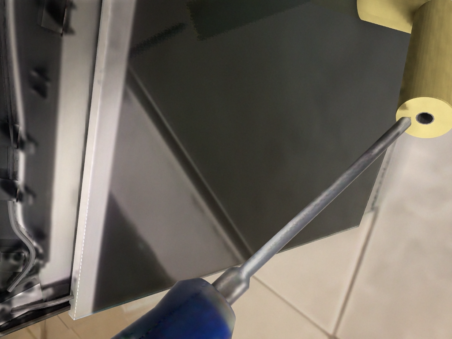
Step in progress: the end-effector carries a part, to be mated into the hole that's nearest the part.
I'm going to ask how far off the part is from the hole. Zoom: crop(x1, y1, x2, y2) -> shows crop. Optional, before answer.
crop(352, 100, 452, 200)
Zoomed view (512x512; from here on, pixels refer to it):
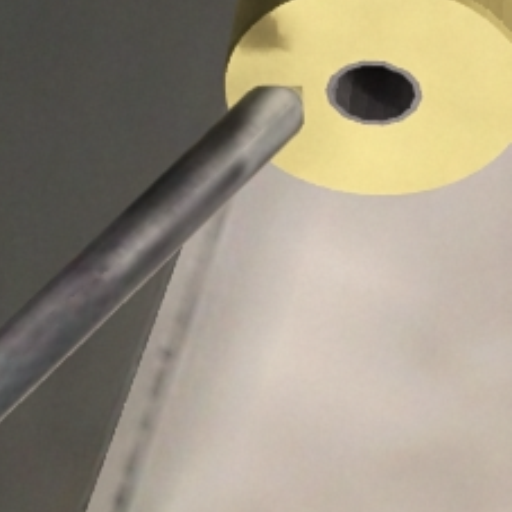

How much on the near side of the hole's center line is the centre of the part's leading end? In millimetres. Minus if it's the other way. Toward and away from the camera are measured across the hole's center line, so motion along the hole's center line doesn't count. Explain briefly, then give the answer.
Leading end at [301, 85], hole at [373, 93]
Gap along the axis ≈ 2.3 mm
Pushed straight in, it lands at [306, 59]
Its miss has a component of 27.1 px to the near side
Scale that way ≈ 12.1 px/mm
Offset = 27.1 / 12.1 = 2.2 mm
Answer: 2.2

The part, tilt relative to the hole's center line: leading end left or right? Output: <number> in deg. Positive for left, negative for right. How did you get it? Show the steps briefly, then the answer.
Leading end at [301, 85]
20 mm back along its center line: [115, 267]
If it were straight, that would be at [262, 326]
The difference has a component of 154.3 px left
At about 18.26 px/mm, that's 154.3 / 18.26 = 8.5 mm
Its tail end leans asin(8.5 / 20) = 25° that way, so its leading end points right
Answer: -25
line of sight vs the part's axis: 46°
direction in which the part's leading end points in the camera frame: [0.69, -0.57, 0.44]
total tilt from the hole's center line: 25°
